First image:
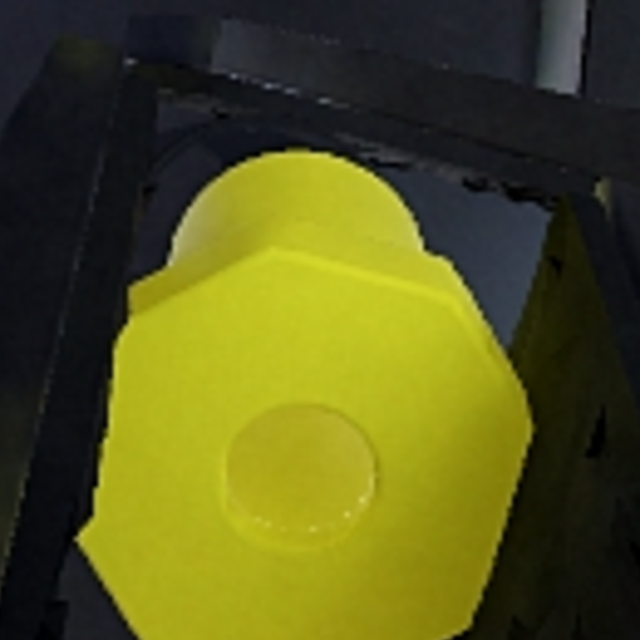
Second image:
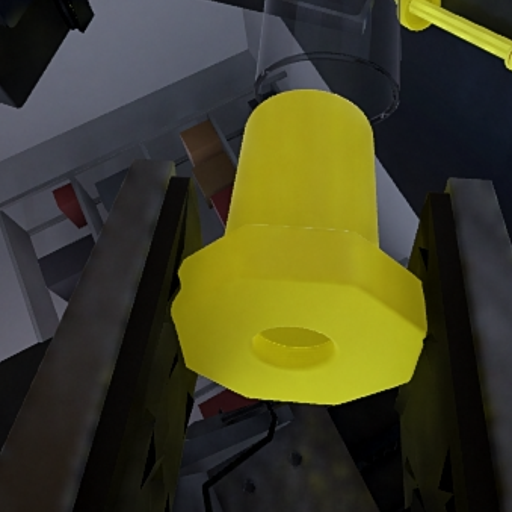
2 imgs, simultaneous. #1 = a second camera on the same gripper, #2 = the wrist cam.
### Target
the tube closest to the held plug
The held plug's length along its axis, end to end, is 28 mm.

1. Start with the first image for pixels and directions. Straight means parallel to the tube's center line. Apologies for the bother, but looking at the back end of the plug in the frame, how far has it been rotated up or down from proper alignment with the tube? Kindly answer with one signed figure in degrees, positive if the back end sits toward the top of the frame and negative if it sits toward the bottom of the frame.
-19°
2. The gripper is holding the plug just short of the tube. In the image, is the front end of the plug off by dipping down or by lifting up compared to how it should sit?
up
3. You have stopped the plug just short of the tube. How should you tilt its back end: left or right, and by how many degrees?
Right, 5°
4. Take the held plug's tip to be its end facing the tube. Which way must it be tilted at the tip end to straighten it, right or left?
left
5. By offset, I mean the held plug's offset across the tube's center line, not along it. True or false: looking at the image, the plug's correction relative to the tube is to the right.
False
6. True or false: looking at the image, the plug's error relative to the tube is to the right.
True
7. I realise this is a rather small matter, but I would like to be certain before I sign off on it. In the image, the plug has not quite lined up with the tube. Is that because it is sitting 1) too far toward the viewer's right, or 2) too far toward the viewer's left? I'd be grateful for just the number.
1
